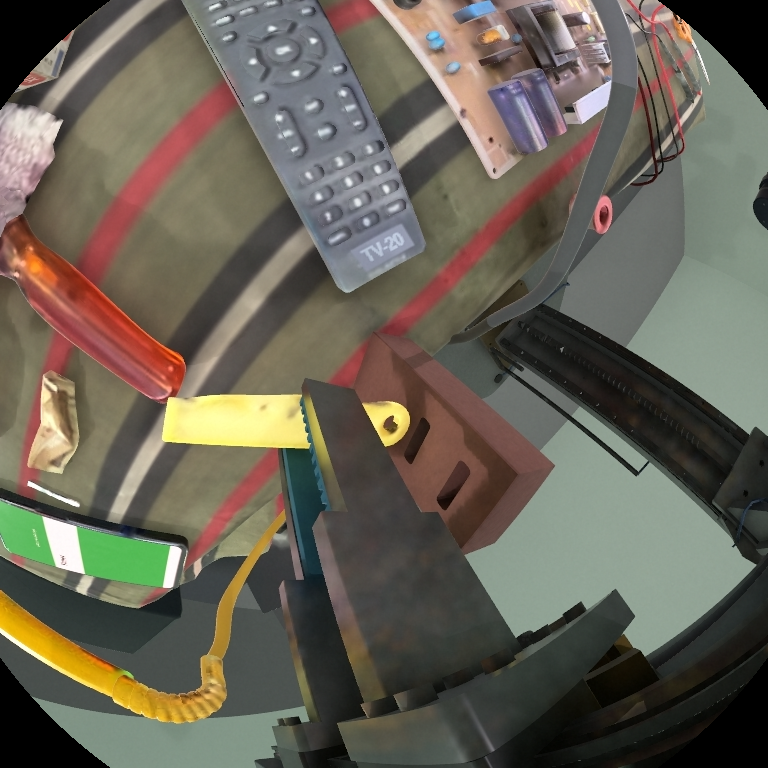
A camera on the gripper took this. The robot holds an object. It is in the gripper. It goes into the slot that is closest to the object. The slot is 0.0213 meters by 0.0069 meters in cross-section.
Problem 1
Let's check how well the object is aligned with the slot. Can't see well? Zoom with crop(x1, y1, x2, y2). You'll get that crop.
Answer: crop(270, 310, 480, 520)
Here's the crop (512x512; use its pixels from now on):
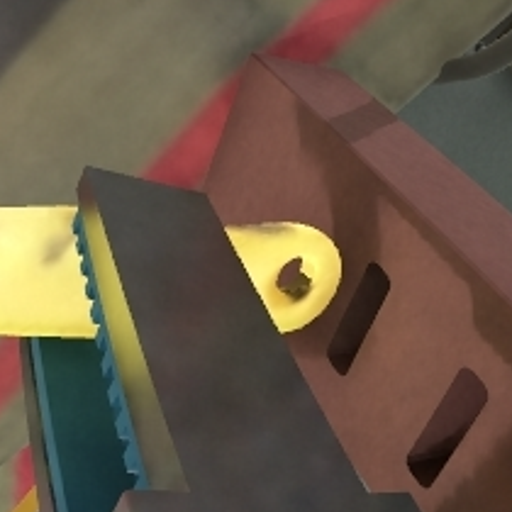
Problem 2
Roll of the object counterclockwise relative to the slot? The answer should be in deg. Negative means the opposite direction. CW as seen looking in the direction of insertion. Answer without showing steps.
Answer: 9
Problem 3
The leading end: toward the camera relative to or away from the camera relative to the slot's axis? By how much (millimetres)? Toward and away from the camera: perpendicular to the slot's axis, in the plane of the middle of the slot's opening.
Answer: 0.2 mm away
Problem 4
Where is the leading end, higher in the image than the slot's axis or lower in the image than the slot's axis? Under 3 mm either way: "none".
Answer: Higher
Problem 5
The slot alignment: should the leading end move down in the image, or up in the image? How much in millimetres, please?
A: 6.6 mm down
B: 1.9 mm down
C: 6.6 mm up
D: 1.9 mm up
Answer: A
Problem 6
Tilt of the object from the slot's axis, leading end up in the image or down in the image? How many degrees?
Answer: 1° up
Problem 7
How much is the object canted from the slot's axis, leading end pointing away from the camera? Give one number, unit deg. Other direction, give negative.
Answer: 5
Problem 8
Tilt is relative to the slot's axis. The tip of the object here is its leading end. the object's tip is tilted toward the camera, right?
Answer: no
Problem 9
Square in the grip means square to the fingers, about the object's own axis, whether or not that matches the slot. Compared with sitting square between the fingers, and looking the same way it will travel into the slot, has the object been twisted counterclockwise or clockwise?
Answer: counterclockwise
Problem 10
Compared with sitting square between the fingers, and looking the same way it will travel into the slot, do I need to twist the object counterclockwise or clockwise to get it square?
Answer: clockwise
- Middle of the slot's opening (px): (357, 320)
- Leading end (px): (333, 280)
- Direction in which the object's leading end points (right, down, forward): [0.78, 0.08, 0.62]
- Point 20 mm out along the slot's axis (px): (255, 322)
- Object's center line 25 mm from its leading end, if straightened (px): (198, 277)
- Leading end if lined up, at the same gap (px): (334, 320)
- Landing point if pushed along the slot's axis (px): (356, 281)
